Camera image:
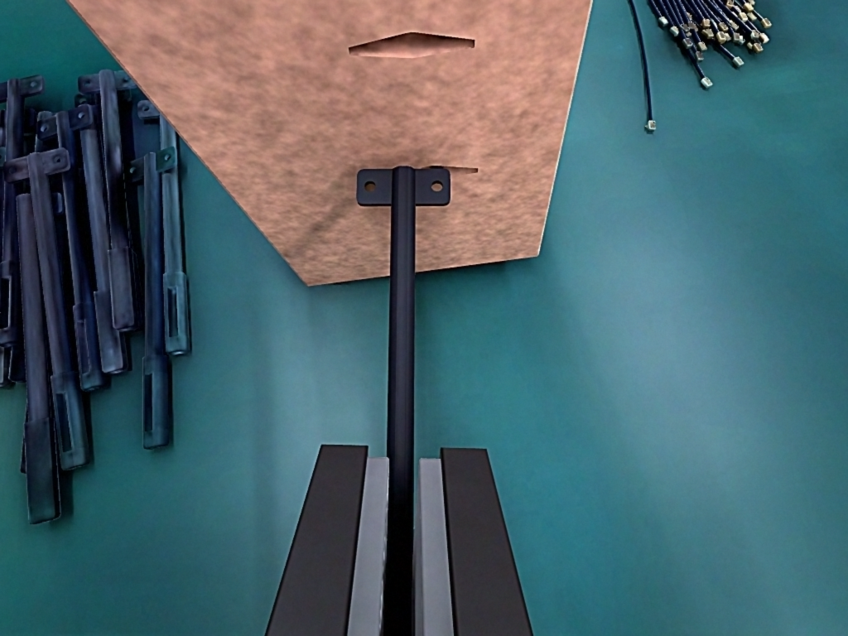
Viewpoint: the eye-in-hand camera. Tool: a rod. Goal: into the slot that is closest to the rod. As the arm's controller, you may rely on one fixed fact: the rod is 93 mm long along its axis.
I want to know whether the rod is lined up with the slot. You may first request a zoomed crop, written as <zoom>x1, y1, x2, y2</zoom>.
<zoom>140, 60, 650, 570</zoom>
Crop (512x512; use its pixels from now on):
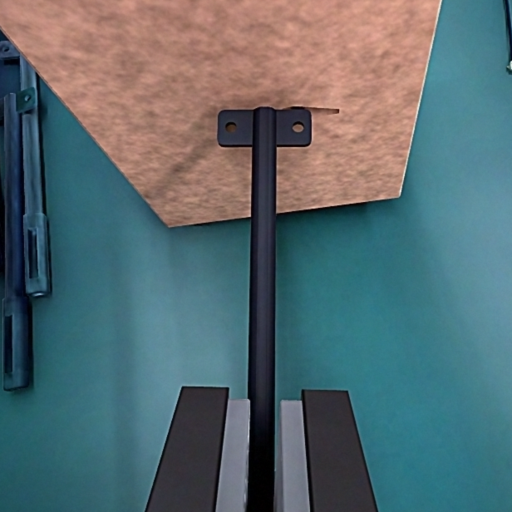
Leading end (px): (264, 110)
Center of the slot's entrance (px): (293, 113)
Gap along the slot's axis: 3 mm
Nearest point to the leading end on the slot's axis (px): (295, 126)
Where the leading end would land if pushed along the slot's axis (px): (263, 96)
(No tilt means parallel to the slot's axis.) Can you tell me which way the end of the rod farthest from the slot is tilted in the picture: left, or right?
Left
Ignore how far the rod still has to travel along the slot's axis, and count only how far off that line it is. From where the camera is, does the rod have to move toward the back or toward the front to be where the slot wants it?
back
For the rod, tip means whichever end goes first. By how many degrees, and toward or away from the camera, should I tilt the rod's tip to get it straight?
9 degrees, away from the camera.
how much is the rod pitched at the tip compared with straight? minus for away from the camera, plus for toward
+9°
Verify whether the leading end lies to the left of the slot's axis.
Yes
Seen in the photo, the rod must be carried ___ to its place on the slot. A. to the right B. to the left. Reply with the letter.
A
